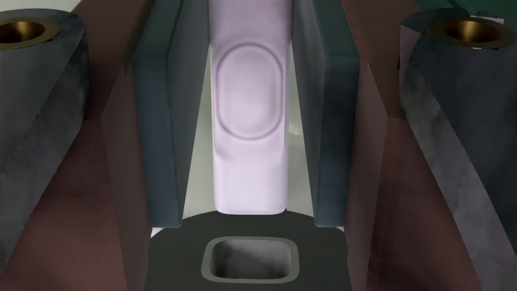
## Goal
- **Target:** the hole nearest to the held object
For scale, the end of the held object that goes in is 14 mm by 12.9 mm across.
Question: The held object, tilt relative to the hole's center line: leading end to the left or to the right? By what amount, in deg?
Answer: 0 degrees
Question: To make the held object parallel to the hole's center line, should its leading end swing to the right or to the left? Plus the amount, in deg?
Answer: 0 degrees
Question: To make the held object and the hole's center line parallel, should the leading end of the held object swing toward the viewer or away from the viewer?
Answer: toward
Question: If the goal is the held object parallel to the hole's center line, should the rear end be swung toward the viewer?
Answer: no
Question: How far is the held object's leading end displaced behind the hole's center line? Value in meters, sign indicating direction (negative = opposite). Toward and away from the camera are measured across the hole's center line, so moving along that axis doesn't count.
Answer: -0.0038
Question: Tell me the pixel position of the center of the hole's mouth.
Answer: (250, 258)
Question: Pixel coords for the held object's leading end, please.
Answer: (251, 201)
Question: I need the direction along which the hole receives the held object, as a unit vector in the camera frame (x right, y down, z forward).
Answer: [0.00, 0.94, 0.35]
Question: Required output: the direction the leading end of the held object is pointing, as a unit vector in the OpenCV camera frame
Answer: [0.00, 0.92, 0.38]
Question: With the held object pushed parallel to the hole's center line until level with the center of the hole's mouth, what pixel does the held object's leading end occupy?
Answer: (251, 268)
